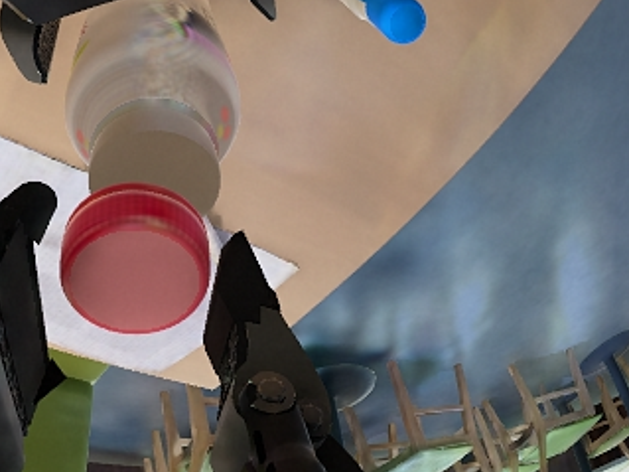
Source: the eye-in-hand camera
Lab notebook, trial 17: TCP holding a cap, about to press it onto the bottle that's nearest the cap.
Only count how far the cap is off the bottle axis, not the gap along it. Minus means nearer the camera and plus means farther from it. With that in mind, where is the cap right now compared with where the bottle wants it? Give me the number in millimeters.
+14 mm

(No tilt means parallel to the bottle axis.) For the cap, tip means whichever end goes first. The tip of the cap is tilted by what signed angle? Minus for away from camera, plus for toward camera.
-9°

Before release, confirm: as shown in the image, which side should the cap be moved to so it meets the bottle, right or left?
Right
